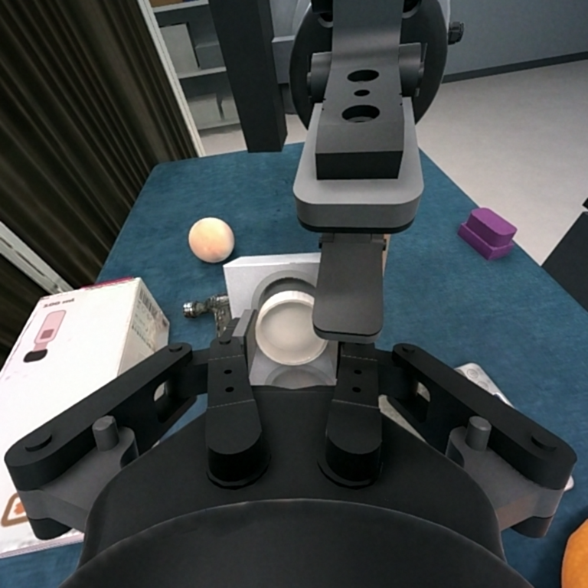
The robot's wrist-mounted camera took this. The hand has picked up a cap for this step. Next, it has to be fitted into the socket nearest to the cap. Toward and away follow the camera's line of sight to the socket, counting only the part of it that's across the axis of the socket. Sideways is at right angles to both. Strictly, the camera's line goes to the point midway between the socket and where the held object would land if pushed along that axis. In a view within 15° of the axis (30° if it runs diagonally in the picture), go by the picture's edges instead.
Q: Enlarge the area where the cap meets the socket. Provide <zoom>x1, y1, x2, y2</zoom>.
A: <zoom>230, 250, 380, 400</zoom>
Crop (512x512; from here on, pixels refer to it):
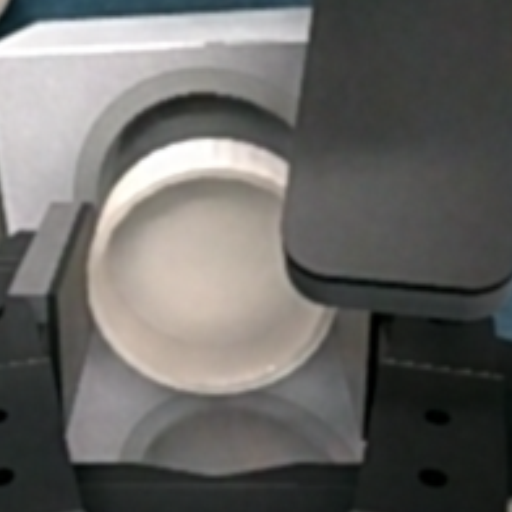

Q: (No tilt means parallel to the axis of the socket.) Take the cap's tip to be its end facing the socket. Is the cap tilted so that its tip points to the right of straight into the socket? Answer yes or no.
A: no

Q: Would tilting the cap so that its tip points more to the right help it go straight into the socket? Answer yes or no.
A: yes

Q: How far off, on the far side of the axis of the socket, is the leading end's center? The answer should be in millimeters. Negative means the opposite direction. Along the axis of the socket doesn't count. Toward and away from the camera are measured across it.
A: 2

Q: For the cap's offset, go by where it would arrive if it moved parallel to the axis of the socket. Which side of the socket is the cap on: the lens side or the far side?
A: the far side

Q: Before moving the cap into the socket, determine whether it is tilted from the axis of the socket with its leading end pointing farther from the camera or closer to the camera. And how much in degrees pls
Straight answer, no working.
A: Farther, 6°

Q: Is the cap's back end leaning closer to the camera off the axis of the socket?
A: Yes
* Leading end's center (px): (214, 245)
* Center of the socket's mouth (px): (212, 210)
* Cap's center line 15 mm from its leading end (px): (213, 284)
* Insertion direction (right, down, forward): [0.22, -0.32, 0.92]
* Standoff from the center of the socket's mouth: 7 mm
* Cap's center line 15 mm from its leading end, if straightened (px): (193, 283)
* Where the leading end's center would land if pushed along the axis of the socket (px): (222, 229)
